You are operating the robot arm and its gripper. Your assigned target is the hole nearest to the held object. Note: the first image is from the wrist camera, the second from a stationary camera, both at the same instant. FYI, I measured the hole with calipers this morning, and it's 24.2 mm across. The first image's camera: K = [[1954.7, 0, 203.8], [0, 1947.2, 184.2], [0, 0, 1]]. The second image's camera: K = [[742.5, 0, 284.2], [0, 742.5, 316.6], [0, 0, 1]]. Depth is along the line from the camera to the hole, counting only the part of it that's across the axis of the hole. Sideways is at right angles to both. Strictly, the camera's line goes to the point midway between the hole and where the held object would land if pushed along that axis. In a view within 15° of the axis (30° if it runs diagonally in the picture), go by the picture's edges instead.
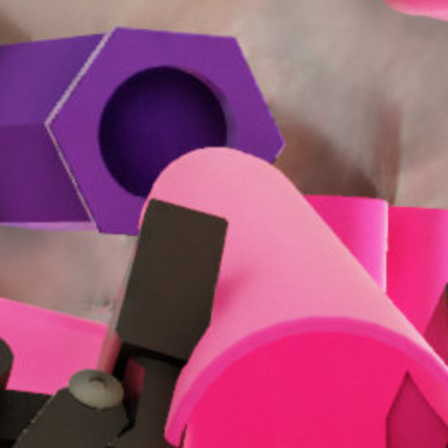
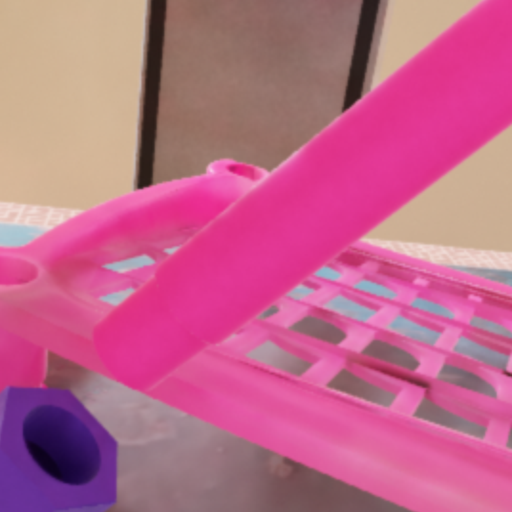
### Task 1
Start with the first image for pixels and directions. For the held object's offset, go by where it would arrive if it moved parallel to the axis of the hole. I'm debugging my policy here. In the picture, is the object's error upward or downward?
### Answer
Downward
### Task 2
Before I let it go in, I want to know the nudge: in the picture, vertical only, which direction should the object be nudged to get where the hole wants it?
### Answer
Up
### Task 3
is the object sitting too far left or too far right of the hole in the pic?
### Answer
too far right
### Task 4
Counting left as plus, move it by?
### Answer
5.7 mm
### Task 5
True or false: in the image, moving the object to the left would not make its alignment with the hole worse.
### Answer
True
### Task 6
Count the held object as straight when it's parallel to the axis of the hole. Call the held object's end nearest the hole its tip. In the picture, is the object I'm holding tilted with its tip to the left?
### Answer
No
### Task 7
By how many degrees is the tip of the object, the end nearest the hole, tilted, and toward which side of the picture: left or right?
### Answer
4° to the right
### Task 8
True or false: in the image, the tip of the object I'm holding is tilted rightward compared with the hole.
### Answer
True
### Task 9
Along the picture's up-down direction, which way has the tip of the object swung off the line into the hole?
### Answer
Upward
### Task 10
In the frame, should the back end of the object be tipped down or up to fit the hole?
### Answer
up
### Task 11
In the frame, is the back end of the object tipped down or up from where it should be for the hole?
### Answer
down
